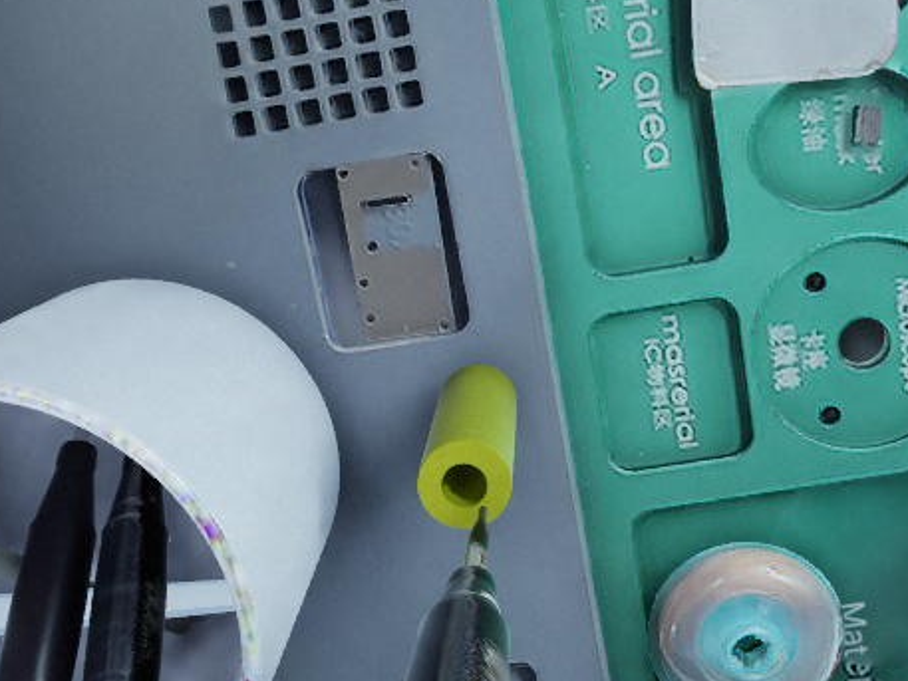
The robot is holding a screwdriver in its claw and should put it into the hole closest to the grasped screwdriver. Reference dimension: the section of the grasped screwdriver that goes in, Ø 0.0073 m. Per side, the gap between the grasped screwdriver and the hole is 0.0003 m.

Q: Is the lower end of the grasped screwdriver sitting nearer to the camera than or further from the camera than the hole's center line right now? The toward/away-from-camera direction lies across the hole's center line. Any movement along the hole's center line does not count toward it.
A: further

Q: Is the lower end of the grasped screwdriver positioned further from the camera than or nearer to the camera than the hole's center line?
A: further

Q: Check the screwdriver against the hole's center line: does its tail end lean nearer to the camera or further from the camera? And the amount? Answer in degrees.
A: nearer, 2 degrees
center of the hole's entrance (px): (464, 485)
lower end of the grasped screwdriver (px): (483, 507)
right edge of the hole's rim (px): (487, 488)
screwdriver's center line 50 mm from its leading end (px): (465, 631)
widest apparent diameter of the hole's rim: 46 px
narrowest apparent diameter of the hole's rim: 43 px
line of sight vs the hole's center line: 20 degrees
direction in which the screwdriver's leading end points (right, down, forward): [0.05, -0.22, 0.97]
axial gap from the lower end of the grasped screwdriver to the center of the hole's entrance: 1.5 mm
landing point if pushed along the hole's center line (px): (484, 504)
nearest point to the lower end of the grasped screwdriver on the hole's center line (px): (463, 488)
